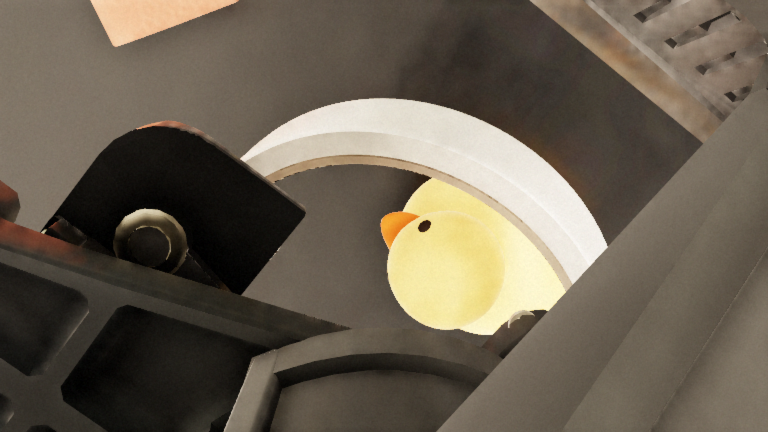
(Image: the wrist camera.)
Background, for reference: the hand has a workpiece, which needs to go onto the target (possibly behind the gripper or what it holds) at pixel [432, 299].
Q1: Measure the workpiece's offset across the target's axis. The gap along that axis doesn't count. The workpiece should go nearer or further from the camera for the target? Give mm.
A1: Further, 6 mm.
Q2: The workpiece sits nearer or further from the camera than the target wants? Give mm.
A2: Nearer, 6 mm.
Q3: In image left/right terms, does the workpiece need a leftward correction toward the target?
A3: No
